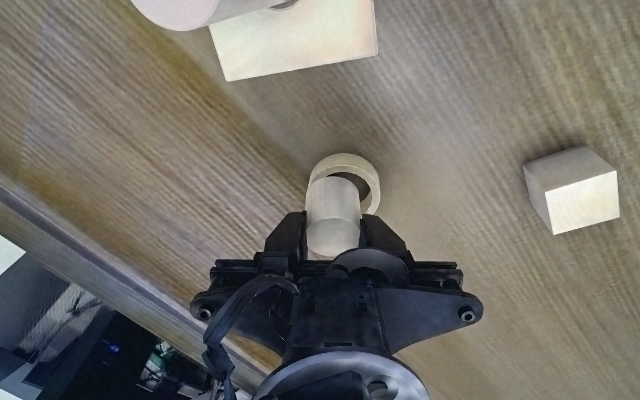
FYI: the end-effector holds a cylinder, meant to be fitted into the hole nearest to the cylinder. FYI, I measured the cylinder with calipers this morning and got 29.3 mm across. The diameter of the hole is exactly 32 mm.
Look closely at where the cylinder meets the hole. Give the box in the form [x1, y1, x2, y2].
[280, 120, 430, 270]
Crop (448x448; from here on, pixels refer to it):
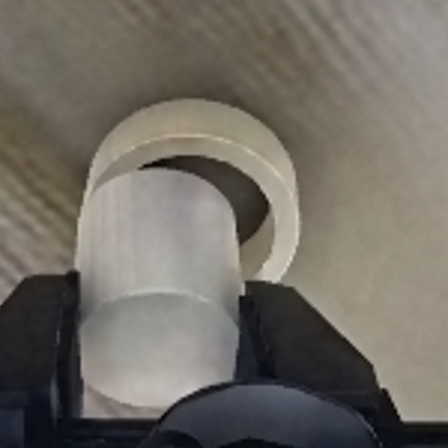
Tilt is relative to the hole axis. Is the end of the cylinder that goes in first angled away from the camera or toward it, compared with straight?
toward
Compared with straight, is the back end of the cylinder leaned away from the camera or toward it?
Away from the camera
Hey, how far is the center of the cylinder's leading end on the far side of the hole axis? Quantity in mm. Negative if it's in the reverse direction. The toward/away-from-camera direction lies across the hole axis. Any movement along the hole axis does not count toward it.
-3
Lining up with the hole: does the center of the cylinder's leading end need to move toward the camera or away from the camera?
away
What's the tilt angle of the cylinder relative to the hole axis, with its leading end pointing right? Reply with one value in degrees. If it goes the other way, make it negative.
-5
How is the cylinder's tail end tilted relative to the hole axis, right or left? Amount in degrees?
right, 5°
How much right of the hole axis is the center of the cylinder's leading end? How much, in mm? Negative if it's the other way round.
-6
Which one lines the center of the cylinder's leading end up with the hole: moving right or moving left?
right
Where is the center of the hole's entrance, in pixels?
[188, 231]
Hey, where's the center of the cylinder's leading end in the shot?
[156, 229]
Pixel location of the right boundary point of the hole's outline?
[275, 238]
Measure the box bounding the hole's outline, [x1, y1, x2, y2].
[103, 156, 275, 300]
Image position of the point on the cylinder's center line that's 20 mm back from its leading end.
[157, 306]
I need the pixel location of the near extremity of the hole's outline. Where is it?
[196, 156]
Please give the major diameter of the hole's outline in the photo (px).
172 px
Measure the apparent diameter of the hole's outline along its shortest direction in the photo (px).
143 px
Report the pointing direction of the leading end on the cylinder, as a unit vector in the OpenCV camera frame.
[0.02, -0.67, 0.74]
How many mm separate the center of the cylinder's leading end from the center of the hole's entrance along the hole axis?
5 mm
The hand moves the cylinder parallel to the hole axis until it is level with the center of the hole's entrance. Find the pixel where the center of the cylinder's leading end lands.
[158, 216]
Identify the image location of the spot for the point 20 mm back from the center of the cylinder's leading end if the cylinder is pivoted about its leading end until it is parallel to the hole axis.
[149, 292]
